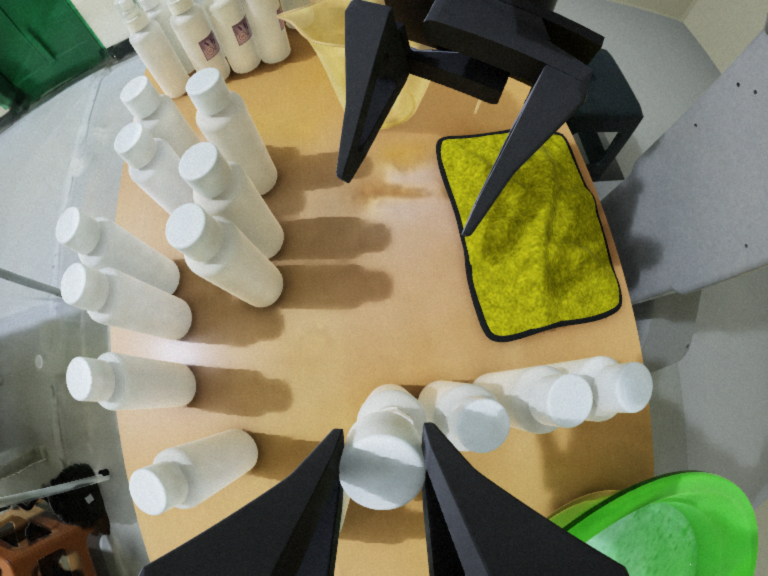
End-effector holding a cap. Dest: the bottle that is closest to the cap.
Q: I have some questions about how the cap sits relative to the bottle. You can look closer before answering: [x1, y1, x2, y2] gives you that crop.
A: [320, 390, 440, 510]
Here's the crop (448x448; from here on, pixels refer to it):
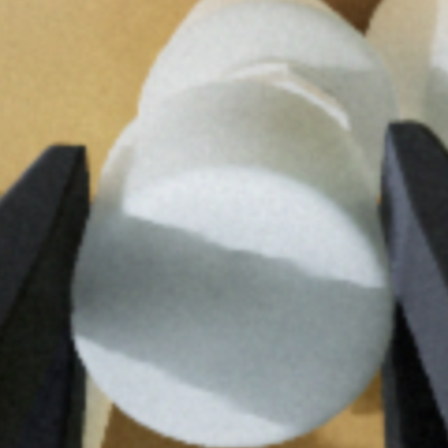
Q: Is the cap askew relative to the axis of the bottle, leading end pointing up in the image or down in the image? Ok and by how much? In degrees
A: Up, 11°
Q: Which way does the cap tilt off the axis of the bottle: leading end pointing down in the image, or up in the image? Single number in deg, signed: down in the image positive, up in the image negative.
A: -11
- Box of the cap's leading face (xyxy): [96, 78, 376, 329]
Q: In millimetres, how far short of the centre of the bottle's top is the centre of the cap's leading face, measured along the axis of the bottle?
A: Can't tell exactly from nearly end-on: roughly 30 to 47 mm. A look from the side would settle it.
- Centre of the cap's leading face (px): [236, 208]
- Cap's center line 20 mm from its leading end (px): [232, 304]
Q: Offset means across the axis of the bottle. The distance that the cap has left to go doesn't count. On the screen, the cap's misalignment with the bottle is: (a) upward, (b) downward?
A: (a) upward
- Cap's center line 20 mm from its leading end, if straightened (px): [234, 259]
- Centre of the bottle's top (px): [274, 163]
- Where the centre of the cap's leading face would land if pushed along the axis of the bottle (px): [238, 149]
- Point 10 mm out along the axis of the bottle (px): [276, 178]
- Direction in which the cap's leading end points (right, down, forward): [0.01, 0.04, 1.00]
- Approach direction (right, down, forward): [0.00, 0.23, 0.97]
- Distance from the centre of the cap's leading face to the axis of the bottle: 4.5 mm
